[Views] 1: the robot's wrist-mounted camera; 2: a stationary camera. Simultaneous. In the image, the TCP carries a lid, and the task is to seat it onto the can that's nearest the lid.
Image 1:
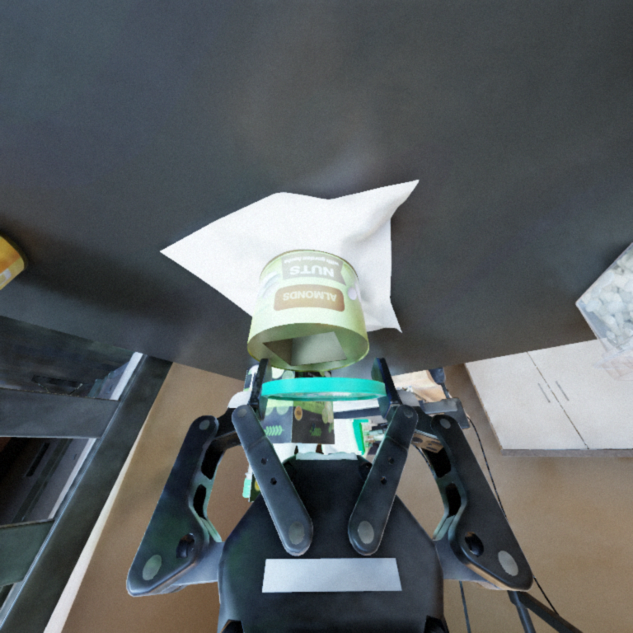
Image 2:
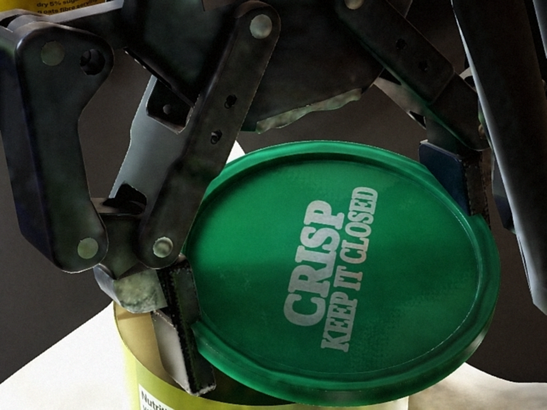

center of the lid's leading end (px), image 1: (322, 387)
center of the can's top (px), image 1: (308, 352)
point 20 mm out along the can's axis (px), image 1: (308, 380)
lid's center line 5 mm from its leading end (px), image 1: (322, 394)
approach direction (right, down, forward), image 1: [-0.01, -0.84, 0.55]
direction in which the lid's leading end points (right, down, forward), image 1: [0.00, -0.90, 0.44]
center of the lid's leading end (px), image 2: (330, 274)
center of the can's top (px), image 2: (263, 298)
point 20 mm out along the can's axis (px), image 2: (262, 243)
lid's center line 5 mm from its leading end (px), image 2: (331, 261)
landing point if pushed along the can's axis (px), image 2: (329, 327)
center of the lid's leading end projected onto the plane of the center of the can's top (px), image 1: (322, 361)
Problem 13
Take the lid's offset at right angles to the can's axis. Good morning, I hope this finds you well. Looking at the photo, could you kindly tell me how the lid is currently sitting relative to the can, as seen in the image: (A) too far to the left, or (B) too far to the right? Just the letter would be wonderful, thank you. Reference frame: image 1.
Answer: B
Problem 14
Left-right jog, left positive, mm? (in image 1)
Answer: 9.7 mm
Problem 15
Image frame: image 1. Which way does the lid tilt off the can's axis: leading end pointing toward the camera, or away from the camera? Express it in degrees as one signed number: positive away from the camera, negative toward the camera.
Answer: -7
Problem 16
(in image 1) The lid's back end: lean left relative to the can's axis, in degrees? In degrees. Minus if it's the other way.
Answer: 1
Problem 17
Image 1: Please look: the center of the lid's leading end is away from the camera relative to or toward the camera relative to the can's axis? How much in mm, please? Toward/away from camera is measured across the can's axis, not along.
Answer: away, 19.3 mm
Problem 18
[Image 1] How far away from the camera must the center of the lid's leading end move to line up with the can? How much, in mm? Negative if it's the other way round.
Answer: -19.3
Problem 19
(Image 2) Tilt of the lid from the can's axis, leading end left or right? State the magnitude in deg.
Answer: left, 3 degrees
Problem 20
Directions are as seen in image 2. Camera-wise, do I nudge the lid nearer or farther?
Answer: farther
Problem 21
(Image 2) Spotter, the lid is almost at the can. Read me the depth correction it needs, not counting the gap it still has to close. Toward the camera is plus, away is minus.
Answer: -11.9 mm
